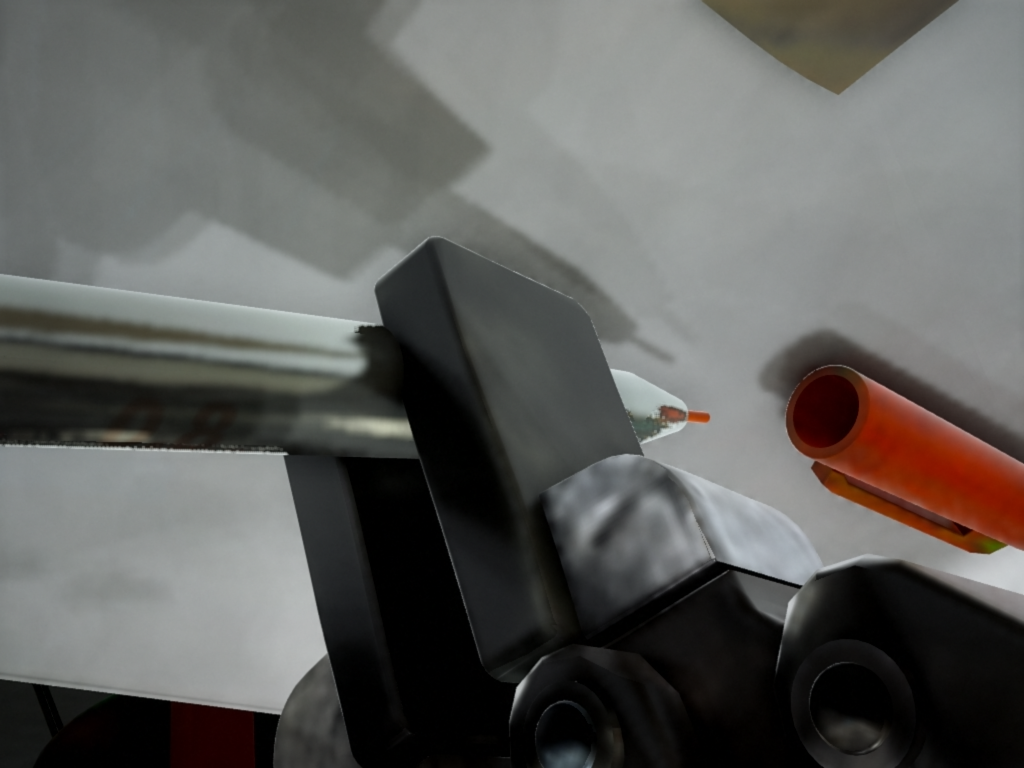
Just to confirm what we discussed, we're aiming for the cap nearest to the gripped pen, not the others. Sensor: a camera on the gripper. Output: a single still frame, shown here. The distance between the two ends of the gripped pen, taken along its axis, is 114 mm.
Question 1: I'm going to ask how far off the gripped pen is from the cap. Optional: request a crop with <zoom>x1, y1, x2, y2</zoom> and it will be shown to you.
<zoom>590, 230, 970, 610</zoom>
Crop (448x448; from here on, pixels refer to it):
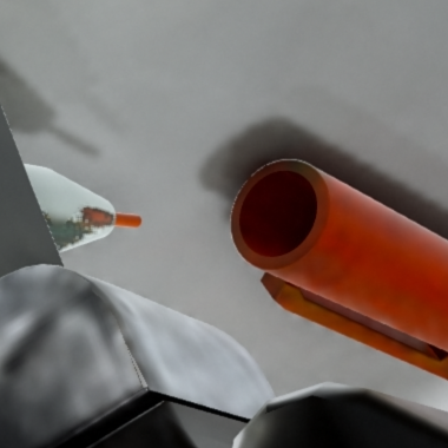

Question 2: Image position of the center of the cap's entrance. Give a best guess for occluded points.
(277, 213)

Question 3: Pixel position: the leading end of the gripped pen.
(135, 221)

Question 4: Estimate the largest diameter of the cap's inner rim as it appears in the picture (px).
90

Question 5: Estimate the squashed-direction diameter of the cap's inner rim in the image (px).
73

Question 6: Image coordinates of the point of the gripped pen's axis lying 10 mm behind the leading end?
(87, 217)

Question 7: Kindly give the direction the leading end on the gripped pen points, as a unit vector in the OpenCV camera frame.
[0.59, 0.06, 0.80]

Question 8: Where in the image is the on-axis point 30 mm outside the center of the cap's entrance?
(98, 124)

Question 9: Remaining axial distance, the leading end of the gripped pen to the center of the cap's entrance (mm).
14.9 mm

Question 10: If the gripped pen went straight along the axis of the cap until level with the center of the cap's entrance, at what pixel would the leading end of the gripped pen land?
(220, 258)

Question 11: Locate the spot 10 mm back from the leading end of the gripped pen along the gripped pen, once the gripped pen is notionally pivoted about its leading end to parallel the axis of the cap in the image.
(72, 193)

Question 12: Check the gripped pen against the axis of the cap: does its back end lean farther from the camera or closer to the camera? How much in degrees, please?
16° closer

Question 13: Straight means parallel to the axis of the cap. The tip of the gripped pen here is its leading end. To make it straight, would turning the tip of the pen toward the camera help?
Yes

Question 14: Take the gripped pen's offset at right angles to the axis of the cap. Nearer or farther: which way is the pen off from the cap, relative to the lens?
Farther

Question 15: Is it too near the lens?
No

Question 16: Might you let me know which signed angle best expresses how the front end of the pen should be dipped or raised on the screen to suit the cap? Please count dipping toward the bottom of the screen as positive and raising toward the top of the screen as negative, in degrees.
+8°

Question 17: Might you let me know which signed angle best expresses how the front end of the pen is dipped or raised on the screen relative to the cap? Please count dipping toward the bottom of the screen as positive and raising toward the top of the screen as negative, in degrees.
-8°
